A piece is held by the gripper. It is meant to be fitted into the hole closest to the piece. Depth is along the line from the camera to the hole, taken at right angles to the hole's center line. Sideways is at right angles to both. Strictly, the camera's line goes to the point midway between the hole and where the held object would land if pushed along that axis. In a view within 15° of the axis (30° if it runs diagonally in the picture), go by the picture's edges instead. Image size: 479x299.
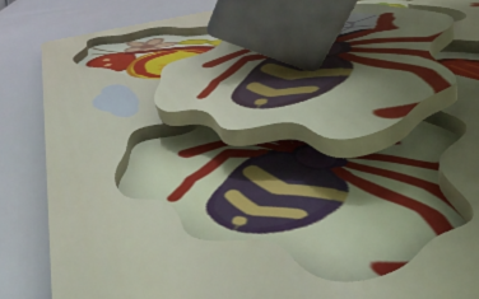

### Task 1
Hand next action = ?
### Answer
Tilt the piece's top 6° right and 5° farther from the camera, pivoting on its leading end. Move the piece 0.0038 m left and 0.0201 m closer to the camera. Then push it straight in.
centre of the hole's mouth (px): (287, 146)
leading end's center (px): (304, 71)
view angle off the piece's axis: 65°
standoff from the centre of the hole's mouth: 0.0076 m
